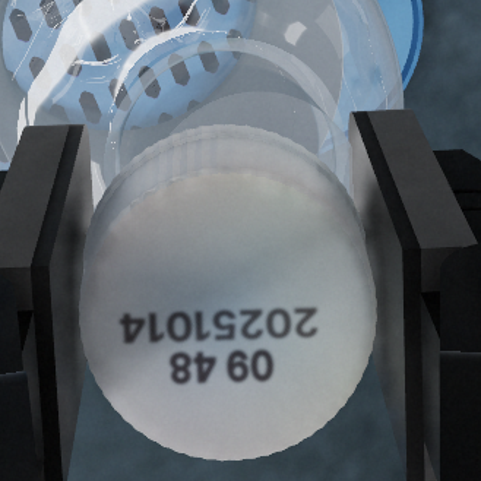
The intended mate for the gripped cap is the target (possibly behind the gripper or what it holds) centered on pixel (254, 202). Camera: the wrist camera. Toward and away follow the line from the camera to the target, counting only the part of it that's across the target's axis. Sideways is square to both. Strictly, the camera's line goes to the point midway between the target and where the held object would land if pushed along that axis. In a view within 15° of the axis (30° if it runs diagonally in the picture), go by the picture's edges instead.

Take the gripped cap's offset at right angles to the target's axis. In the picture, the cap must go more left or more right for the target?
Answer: More right
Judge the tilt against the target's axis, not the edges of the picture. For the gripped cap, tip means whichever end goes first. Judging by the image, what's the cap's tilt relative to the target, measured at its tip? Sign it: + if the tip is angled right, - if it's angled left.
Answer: 8°
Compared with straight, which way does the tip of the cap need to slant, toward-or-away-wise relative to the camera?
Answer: Toward the camera
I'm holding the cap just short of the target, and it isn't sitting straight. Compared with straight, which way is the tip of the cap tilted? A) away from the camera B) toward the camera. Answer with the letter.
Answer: A
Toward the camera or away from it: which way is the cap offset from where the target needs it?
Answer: Away
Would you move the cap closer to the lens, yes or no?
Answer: Yes
